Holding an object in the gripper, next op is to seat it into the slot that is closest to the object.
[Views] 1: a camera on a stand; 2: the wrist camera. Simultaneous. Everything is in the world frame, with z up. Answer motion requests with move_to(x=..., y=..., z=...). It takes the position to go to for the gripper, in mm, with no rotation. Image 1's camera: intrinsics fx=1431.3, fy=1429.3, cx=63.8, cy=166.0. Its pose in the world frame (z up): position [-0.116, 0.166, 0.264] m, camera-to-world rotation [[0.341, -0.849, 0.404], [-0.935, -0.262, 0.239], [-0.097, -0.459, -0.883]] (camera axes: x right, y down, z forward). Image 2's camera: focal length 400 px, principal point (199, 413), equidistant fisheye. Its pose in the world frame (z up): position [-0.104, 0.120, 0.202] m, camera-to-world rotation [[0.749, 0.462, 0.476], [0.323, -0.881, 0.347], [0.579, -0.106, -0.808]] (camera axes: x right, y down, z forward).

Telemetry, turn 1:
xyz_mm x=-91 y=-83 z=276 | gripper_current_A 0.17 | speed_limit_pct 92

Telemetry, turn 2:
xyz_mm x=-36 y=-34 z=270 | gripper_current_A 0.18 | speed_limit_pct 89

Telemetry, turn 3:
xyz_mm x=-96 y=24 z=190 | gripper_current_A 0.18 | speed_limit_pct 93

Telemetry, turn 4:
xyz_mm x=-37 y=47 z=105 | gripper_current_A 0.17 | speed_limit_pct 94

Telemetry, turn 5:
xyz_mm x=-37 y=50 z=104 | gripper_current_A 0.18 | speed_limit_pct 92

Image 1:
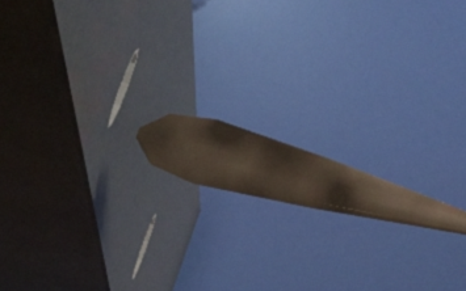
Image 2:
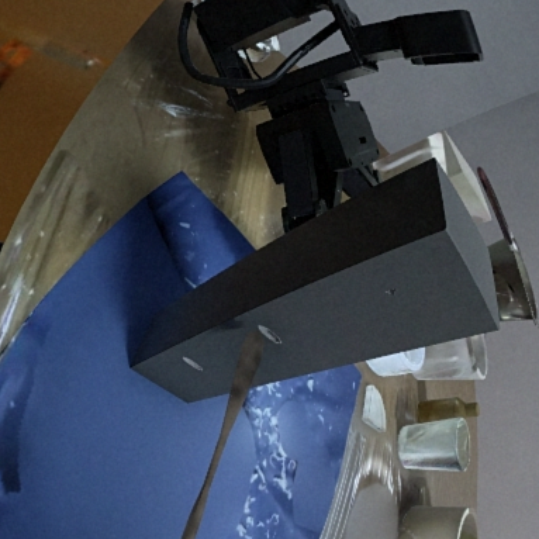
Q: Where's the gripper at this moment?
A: x=-37 y=50 z=104

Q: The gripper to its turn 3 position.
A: move_to(x=-96, y=24, z=190)

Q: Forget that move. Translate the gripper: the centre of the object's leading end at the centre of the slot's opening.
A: move_to(x=-30, y=55, z=101)
